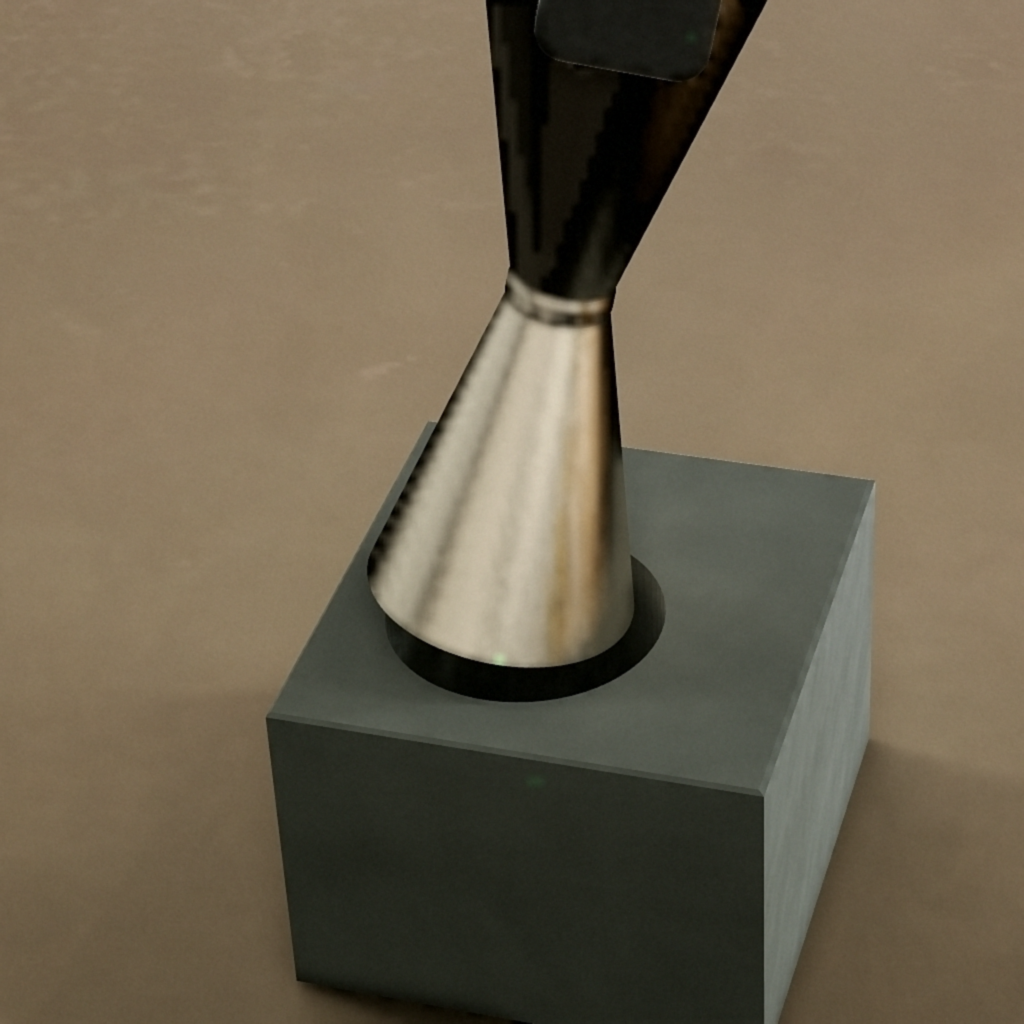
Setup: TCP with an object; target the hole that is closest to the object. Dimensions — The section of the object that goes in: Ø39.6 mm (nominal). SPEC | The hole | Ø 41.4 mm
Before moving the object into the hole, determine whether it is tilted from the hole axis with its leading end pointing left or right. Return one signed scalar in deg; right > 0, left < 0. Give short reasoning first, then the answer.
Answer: Leading end at (500, 589)
50 mm back along its center line: (559, 292)
If it were straight, that would be at (482, 301)
The difference has a component of 77.6 px right
At about 7.25 px/mm, that's 77.6 / 7.25 = 10.7 mm
Its top leans asin(10.7 / 50) = 12° that way, so its leading end points left
Answer: -12
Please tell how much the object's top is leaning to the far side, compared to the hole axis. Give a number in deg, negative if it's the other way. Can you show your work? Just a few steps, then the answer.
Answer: If it were straight, the object would be seen about 52° from end-on
It's seen about 57° from end-on
Its top leans 57 - 52 = 5° to the far side, so its leading end points to the near side
Answer: 5
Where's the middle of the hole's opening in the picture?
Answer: (525, 612)
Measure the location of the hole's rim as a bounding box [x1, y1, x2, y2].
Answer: [385, 528, 665, 702]
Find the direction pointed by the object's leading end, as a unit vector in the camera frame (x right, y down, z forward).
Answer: [-0.17, 0.84, 0.52]
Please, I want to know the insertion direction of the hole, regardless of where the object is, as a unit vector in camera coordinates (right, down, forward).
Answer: [0.05, 0.81, 0.59]
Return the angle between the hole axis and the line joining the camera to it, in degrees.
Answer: 52
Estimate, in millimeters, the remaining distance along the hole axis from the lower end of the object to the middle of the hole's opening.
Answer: 4.7 mm
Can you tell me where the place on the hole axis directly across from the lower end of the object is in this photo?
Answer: (523, 587)
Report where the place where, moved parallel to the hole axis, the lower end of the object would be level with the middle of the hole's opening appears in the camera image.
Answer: (501, 614)
